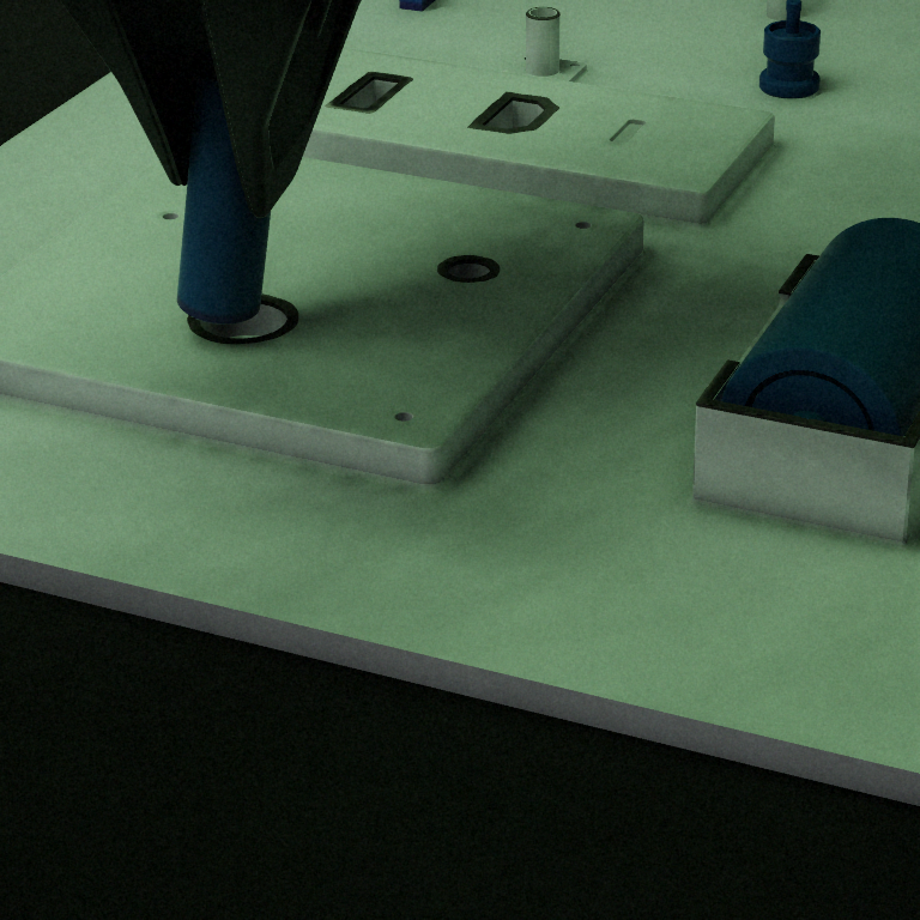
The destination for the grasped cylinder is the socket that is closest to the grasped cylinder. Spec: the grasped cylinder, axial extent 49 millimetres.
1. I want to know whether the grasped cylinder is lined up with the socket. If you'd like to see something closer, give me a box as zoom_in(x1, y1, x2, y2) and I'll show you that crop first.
zoom_in(30, 50, 410, 430)
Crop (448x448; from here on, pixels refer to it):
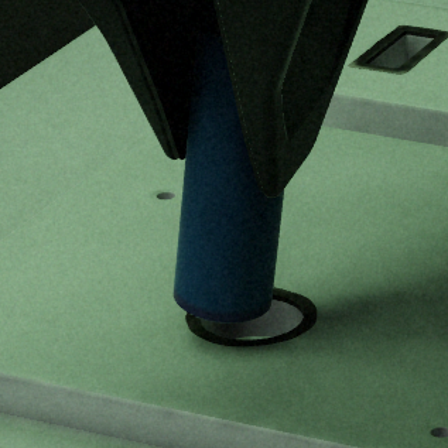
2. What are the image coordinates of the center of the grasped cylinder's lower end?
[222, 300]
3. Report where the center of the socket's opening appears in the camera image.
[252, 316]
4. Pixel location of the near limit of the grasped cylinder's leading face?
[223, 325]
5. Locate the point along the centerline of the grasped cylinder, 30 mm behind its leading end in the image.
[239, 135]
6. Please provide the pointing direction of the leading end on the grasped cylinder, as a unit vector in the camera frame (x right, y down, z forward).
[-0.14, 0.83, 0.54]
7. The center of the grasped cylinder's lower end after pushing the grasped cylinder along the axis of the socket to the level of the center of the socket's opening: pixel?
[224, 335]
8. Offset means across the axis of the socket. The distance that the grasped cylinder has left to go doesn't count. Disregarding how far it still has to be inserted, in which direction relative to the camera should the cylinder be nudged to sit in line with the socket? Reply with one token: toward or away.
away
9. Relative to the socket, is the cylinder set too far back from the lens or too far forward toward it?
Too far forward toward the lens, 6 mm.
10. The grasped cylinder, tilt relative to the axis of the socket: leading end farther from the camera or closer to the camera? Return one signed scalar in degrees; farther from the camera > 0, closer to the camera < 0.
4
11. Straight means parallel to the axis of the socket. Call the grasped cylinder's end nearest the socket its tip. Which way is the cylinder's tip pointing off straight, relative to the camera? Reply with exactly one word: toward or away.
away
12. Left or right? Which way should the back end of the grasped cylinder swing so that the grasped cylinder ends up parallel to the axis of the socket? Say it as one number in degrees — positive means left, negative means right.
8
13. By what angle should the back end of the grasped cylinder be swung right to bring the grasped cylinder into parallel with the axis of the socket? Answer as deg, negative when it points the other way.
-8
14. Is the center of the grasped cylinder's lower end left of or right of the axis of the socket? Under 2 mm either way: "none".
left
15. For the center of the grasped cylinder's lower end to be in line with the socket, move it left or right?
right
